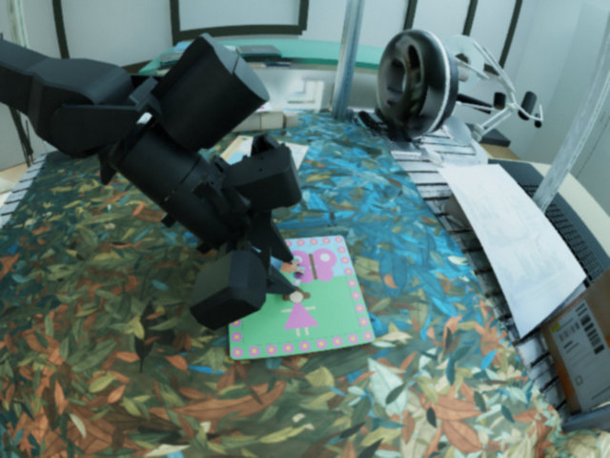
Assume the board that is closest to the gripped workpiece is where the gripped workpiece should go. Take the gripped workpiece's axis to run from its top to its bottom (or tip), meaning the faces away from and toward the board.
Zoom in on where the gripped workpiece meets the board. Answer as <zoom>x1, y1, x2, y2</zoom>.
<zoom>110, 138, 430, 458</zoom>
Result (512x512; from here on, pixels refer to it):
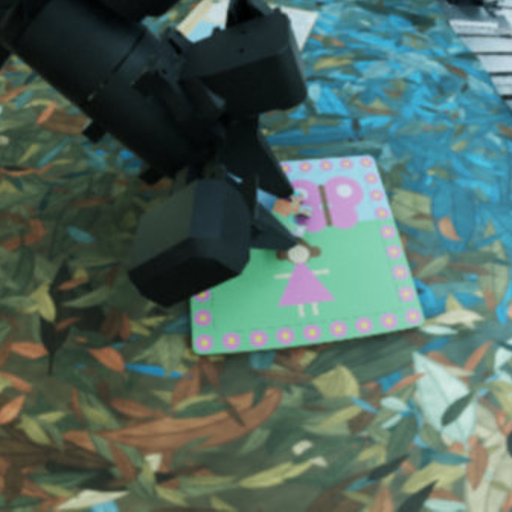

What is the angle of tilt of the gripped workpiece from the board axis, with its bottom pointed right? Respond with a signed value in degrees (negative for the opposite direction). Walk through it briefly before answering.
Bottom at (289, 220)
10 mm back along its center line: (290, 210)
If it were straight, that would be at (289, 212)
The difference has a component of 0.3 px right
At about 1.46 px/mm, that's 0.3 / 1.46 = 0.2 mm
Its top leans asin(0.2 / 10) = 1° that way, so its bottom points left
=> -1

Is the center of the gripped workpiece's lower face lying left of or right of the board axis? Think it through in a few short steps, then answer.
Bottom at (289, 220), board at (296, 242)
Gap along the axis ≈ 4.5 mm
Pushed straight on, it lands at (288, 223)
Its miss has a component of 9.0 px left
Scale that way ≈ 1.43 px/mm
Offset = 9.0 / 1.43 = 6.3 mm
=> Left

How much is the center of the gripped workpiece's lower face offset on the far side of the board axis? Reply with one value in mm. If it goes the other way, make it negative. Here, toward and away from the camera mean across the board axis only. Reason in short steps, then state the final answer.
Bottom at (289, 220), board at (296, 242)
Gap along the axis ≈ 4.5 mm
Pushed straight on, it lands at (288, 223)
Its miss has a component of 17.8 px farther from the camera
Scale that way ≈ 1.21 px/mm
Offset = 17.8 / 1.21 = 14.7 mm
=> 14.7

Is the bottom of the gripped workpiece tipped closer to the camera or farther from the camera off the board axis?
Closer
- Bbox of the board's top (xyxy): [190, 154, 426, 355]
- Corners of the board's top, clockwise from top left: (190, 167), (372, 154), (426, 324), (192, 355)
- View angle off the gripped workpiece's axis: 40°
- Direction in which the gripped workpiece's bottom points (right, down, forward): [-0.10, 0.76, 0.65]
